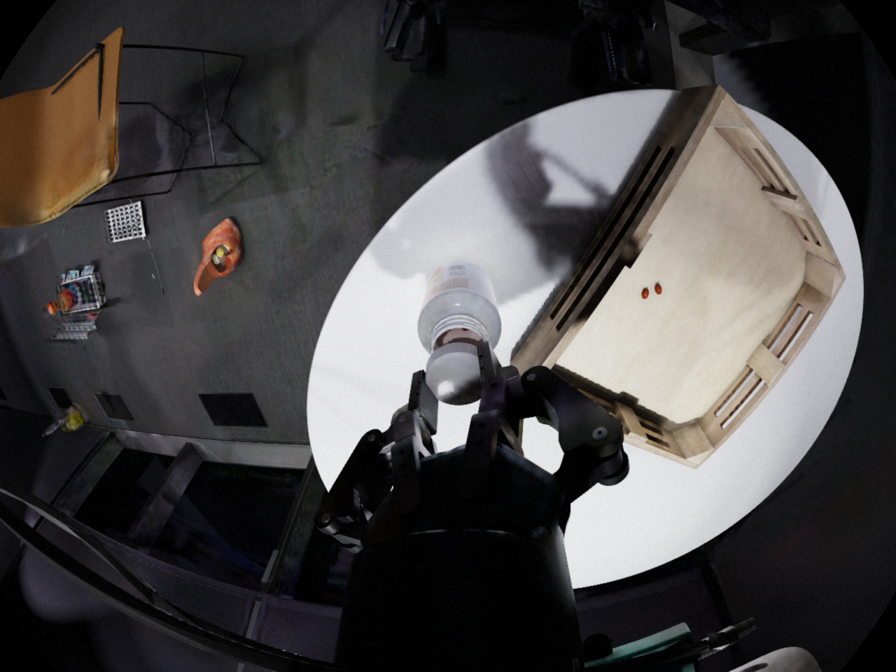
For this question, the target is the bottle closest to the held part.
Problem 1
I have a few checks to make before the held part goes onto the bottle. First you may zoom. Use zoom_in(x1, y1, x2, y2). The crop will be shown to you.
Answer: zoom_in(380, 310, 530, 460)
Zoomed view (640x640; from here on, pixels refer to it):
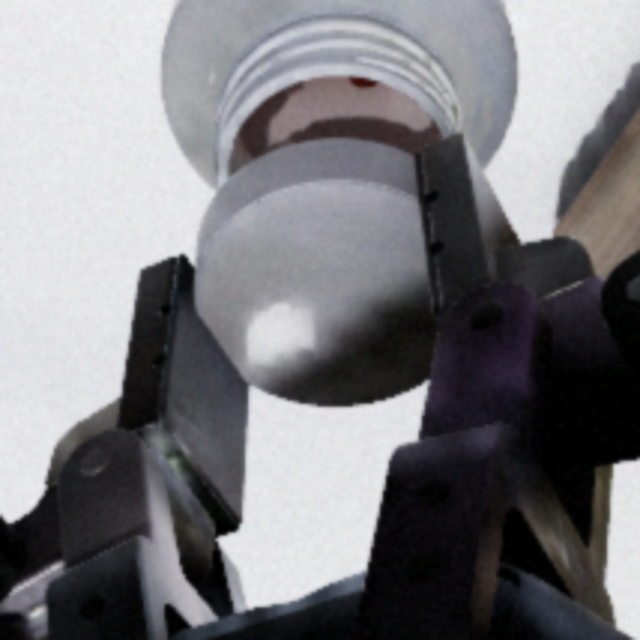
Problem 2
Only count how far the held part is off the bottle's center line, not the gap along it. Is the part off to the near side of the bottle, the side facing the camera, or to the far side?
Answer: far
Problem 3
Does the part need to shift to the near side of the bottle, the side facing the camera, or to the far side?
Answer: near
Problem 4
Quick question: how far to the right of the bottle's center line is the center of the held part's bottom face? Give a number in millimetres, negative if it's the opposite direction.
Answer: -0.4
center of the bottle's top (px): [339, 173]
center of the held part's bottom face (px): [336, 255]
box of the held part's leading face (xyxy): [196, 137, 475, 361]
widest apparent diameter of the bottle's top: 247 px
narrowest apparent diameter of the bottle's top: 208 px
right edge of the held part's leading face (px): [475, 254]
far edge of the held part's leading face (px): [335, 362]
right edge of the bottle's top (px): [462, 173]
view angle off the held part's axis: 36°
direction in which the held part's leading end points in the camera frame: [0.01, -0.51, 0.86]
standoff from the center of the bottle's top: 3.6 mm
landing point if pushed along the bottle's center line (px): [336, 241]
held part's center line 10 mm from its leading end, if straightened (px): [335, 297]
